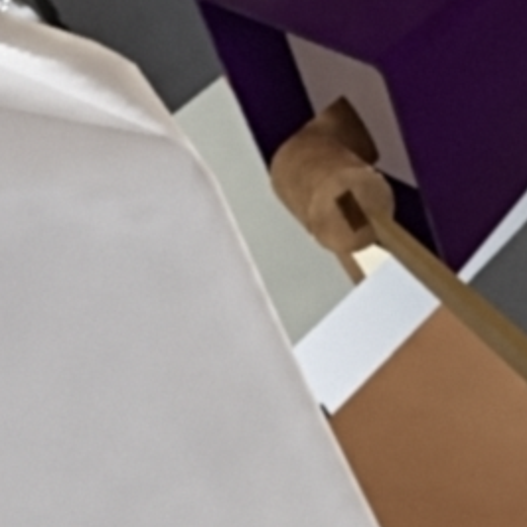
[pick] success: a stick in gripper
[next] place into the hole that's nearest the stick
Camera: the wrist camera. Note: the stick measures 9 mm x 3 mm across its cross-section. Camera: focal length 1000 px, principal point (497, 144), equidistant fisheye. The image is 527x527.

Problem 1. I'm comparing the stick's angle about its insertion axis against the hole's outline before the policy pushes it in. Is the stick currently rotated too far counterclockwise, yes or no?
No.
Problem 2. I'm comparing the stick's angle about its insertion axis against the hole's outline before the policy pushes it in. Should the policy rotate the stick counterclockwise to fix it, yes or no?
Yes.
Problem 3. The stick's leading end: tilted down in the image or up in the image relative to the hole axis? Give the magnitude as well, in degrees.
up, 0.9°
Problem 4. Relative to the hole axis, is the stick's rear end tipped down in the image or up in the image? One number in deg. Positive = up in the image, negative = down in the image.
-0.9
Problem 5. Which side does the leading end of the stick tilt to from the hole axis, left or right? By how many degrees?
left, 0.1°
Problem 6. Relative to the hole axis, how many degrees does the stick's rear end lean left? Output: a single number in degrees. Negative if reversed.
-0.1
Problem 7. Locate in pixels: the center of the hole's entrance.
(351, 211)
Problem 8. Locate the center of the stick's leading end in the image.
(380, 227)
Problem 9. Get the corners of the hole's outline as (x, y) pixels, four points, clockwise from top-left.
(333, 199), (349, 188), (369, 222), (353, 233)
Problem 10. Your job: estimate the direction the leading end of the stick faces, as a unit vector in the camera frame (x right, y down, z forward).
[-0.47, -0.26, 0.84]
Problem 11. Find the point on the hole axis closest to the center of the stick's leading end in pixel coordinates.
(368, 226)
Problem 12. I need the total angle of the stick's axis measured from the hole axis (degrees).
0.9°
